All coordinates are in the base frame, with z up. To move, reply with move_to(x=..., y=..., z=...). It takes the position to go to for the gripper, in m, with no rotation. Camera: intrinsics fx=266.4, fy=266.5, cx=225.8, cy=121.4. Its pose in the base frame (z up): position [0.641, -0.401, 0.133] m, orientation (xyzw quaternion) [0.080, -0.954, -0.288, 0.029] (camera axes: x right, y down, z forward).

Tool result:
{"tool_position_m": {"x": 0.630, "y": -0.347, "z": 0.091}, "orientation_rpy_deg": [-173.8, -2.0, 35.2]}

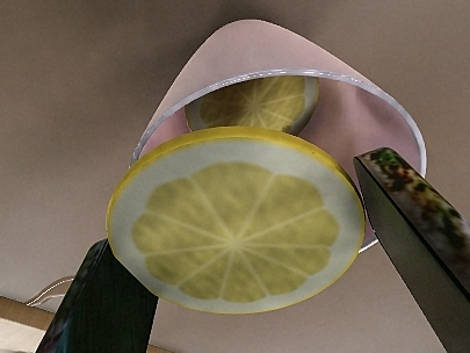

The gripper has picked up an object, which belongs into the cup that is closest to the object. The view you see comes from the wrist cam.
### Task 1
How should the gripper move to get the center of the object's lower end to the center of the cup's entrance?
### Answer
move_to(x=0.620, y=-0.349, z=0.083)

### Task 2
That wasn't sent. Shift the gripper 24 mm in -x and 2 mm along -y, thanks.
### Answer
move_to(x=0.606, y=-0.349, z=0.091)
